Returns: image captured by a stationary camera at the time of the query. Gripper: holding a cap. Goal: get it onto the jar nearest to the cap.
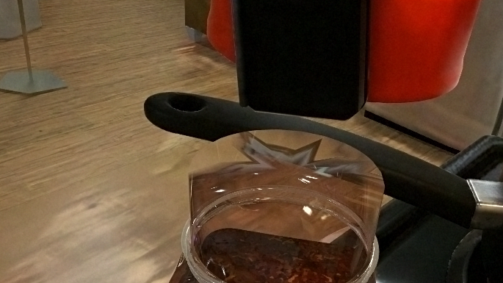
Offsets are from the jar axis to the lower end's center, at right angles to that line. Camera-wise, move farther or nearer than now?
Farther
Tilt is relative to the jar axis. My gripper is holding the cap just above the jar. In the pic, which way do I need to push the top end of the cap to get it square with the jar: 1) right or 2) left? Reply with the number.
2
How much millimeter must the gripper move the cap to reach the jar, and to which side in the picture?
7.4 mm to the left
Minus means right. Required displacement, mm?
7.4 mm
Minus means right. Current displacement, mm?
-7.4 mm
